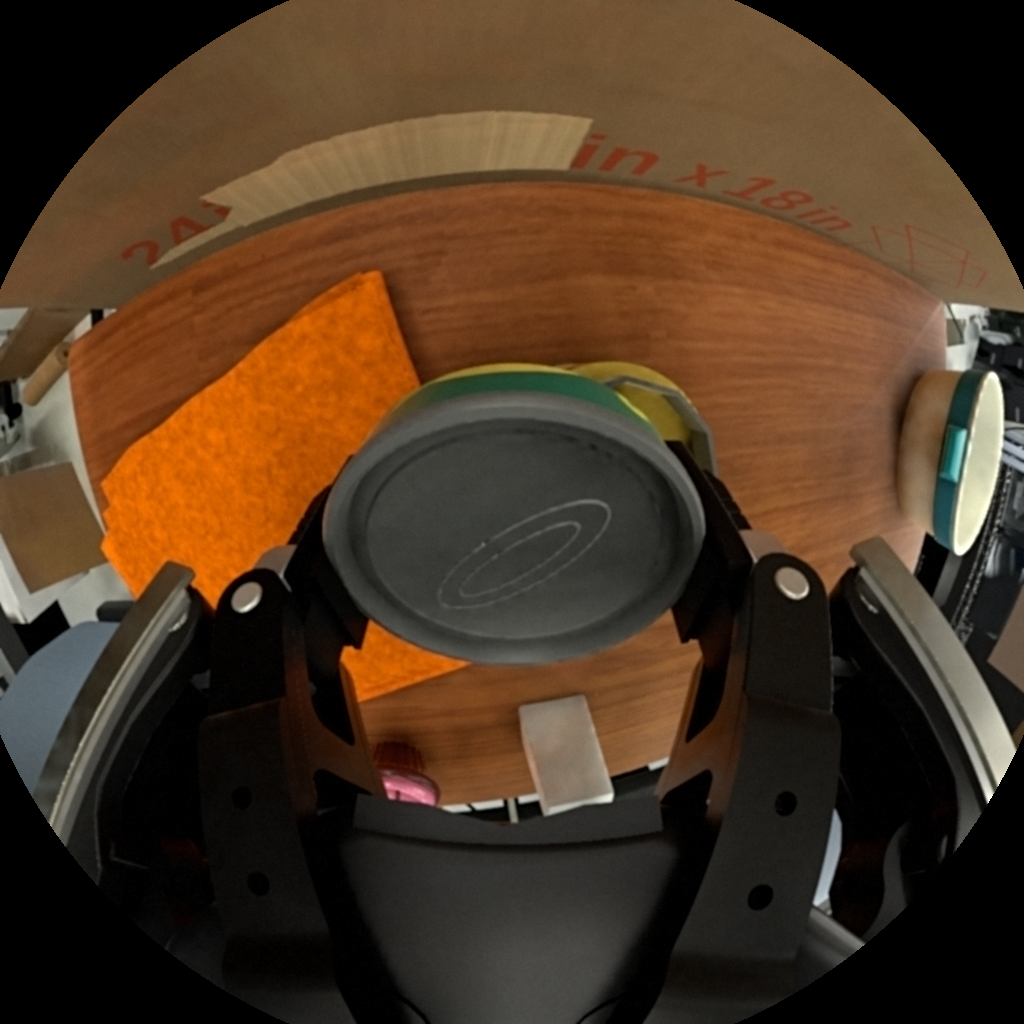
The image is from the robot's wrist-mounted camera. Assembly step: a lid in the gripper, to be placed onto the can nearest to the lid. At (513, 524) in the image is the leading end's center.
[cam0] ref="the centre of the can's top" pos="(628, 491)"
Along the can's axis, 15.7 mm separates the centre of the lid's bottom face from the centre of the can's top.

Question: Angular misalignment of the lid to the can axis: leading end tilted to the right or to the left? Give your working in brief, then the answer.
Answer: Leading end at (513, 524)
10 mm back along its center line: (513, 564)
If it were straight, that would be at (522, 546)
The difference has a component of 7.8 px to the left
At about 5.88 px/mm, that's 7.8 / 5.88 = 1.3 mm
Its rear end leans asin(1.3 / 10) = 7° that way, so its leading end points to the right
Answer: right
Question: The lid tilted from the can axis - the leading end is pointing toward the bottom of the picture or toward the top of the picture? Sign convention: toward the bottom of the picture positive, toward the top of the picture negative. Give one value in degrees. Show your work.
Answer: Leading end at (513, 524)
10 mm back along its center line: (513, 564)
If it were straight, that would be at (522, 546)
The difference has a component of 19.3 px toward the bottom of the picture
At about 5.29 px/mm, that's 19.3 / 5.29 = 3.6 mm
Its rear end leans asin(3.6 / 10) = 21° that way, so its leading end points toward the top of the picture
Answer: -21
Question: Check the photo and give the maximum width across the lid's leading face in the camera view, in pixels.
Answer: 324
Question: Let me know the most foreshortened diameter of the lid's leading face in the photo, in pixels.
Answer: 251
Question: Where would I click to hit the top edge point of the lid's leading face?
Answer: (514, 363)
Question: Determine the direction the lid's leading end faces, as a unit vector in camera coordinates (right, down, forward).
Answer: [0.00, -0.66, 0.75]
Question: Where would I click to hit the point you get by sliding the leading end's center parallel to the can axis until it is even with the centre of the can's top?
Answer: (504, 498)
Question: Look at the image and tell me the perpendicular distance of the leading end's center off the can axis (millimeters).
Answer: 30.6
